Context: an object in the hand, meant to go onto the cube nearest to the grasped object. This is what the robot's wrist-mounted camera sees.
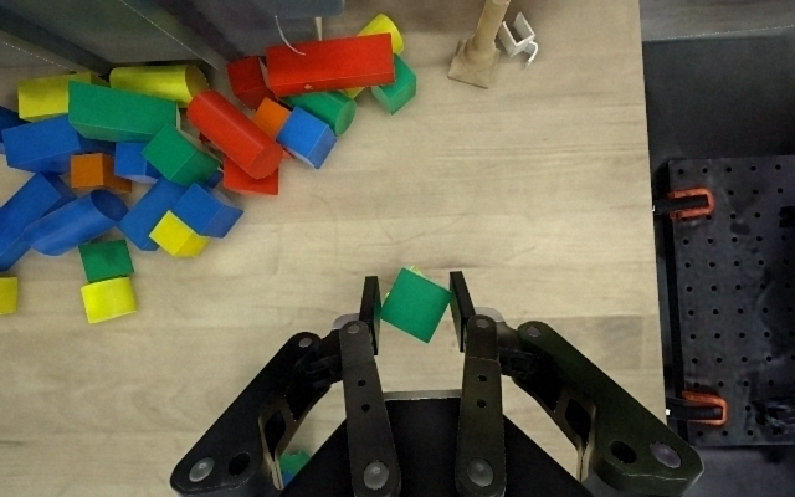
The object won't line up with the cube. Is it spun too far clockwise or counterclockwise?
It's spun 16° too far counterclockwise.

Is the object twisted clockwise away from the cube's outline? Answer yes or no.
No

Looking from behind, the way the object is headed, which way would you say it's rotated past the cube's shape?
Counterclockwise.

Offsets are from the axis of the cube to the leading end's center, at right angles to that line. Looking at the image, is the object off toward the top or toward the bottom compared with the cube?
It's off toward the top of the image.

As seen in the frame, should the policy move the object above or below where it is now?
Below

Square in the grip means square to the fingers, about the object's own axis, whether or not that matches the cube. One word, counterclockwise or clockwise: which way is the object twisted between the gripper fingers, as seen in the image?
clockwise

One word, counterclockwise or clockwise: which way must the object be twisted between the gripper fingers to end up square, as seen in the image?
counterclockwise
